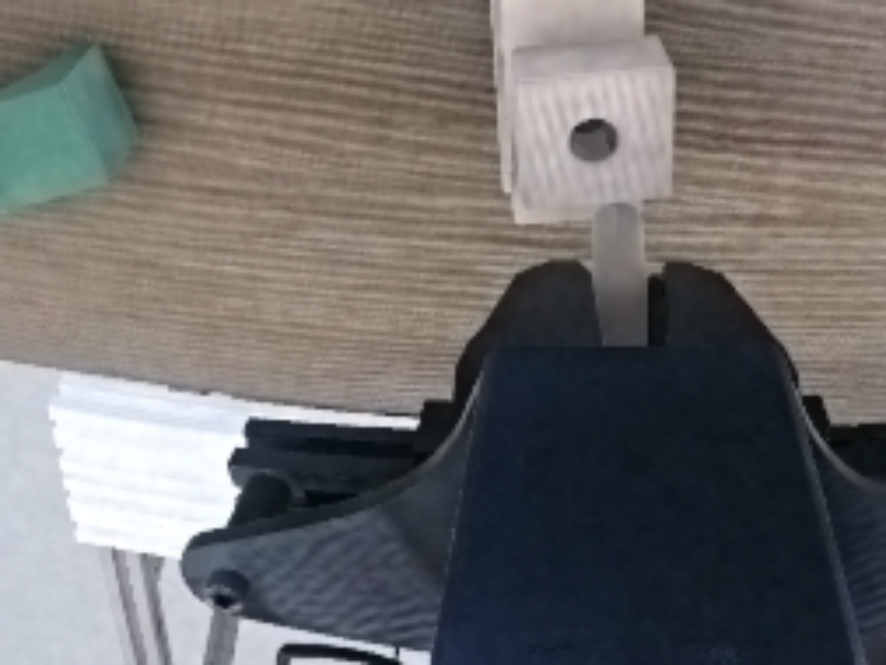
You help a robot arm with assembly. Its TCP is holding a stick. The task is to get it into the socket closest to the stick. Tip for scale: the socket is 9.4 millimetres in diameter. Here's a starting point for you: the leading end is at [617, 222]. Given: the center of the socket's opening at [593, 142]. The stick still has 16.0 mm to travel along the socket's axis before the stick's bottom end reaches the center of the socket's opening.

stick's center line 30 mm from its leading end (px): [620, 324]
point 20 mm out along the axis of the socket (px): [607, 194]
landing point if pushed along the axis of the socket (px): [606, 178]
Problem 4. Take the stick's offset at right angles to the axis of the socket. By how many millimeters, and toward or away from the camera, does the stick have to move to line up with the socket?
8.8 mm toward the camera.
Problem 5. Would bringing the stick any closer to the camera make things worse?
No
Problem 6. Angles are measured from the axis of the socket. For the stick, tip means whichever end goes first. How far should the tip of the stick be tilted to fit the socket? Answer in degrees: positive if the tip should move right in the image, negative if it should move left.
-7.1°
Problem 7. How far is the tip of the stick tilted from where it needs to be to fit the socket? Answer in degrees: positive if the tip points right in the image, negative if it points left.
+7.1°
